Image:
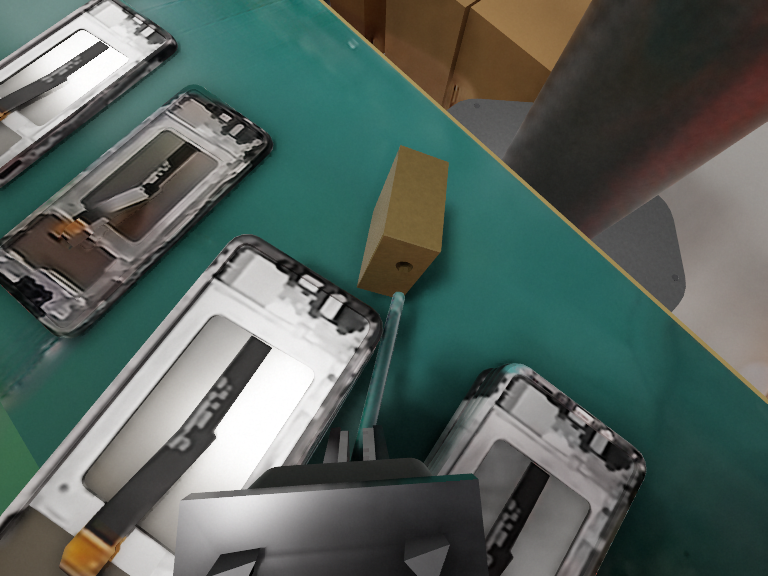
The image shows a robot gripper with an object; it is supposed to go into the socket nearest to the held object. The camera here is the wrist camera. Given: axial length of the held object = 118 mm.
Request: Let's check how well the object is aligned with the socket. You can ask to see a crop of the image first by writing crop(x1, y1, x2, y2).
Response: crop(320, 240, 460, 380)
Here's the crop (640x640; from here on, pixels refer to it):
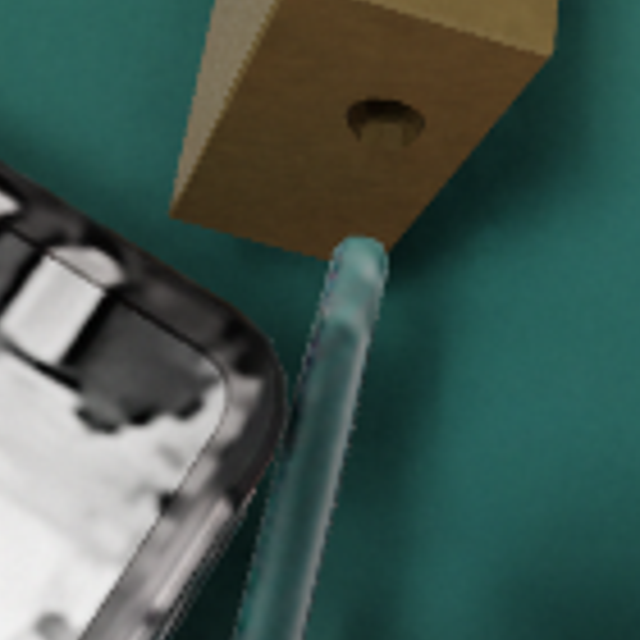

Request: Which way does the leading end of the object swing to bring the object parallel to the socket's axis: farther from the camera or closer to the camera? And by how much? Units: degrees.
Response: 6° farther

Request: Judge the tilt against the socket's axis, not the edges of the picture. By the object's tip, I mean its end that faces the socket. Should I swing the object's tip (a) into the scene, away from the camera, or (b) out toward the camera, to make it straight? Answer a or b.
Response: a

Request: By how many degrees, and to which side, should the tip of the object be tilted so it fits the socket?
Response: 5° to the left

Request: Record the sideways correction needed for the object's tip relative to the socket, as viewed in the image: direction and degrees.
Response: Left, 5°

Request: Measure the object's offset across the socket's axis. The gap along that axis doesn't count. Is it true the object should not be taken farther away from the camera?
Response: Yes

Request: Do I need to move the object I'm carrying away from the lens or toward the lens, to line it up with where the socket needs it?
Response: I need to move it toward the lens.
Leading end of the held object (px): [365, 247]
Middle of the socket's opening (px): [386, 124]
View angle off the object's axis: 68°
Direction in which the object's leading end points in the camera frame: [0.24, -0.89, 0.38]
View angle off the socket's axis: 58°

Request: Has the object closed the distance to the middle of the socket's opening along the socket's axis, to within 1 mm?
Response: No
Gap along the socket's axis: 8 mm
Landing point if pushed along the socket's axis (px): [376, 175]
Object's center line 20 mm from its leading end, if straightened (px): [337, 438]
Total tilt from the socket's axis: 7°
